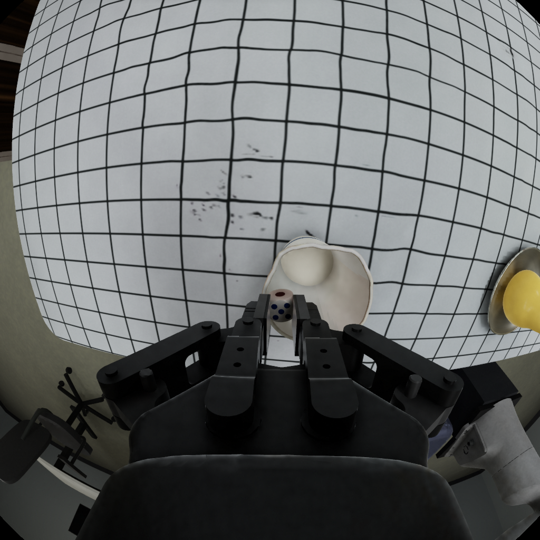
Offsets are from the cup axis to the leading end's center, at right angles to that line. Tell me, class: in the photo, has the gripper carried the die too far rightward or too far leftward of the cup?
It has carried it too far leftward.
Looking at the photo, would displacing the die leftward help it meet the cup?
No
